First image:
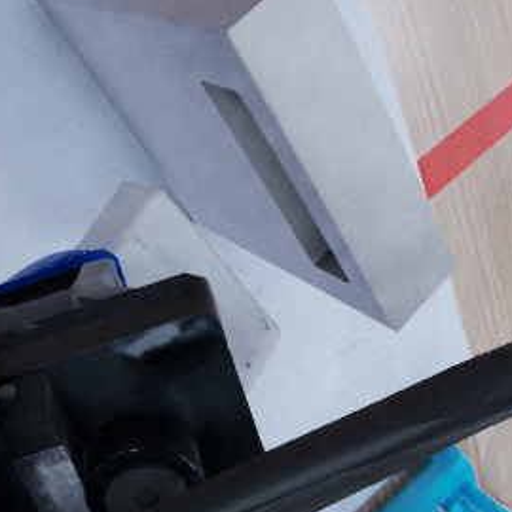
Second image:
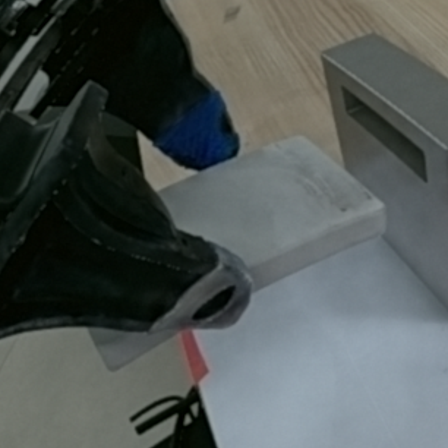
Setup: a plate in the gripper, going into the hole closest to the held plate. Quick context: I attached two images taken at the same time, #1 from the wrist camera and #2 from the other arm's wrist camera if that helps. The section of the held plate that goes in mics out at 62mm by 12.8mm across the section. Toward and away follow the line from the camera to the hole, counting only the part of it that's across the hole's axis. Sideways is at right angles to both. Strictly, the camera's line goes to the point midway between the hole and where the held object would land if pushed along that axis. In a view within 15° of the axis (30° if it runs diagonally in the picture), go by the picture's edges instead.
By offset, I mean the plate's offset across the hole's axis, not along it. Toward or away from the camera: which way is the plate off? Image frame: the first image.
Away from the camera
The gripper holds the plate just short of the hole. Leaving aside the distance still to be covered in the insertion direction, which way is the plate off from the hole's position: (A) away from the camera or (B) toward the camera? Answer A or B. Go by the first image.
A
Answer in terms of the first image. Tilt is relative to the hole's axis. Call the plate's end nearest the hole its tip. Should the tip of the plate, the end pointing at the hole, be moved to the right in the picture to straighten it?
Yes
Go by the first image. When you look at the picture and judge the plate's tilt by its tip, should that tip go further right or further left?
The tip should go further right.
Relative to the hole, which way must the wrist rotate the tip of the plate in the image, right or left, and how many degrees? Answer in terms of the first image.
Right, 11 degrees
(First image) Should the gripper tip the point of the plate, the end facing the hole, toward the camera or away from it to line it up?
Toward the camera
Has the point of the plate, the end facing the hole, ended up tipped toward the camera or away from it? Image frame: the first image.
Away from it
